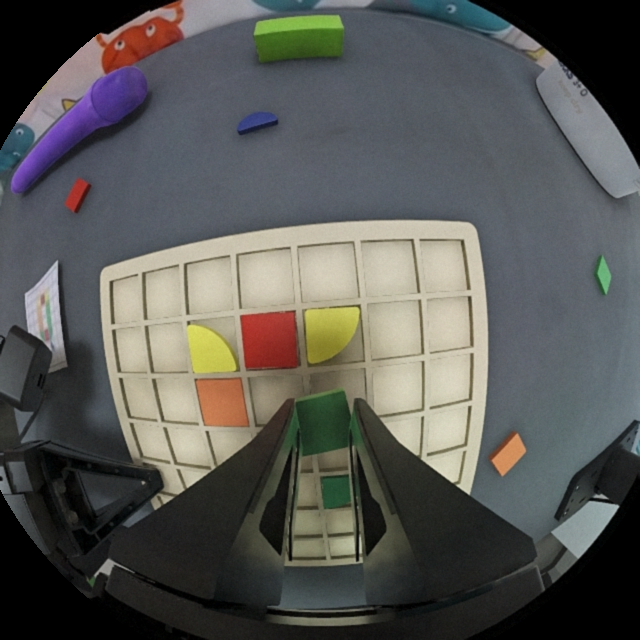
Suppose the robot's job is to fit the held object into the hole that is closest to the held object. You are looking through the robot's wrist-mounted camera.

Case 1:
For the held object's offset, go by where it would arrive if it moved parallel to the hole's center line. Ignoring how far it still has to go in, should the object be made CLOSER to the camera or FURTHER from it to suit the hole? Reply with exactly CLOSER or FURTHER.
CLOSER
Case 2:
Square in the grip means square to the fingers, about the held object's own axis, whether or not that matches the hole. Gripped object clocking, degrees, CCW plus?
+14°
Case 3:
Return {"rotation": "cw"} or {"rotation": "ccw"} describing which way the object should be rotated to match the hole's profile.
{"rotation": "cw"}
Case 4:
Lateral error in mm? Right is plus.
-8.9 mm
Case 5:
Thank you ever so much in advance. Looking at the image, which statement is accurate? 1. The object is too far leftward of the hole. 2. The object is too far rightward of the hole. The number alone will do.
1
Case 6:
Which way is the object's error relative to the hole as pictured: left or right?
Left
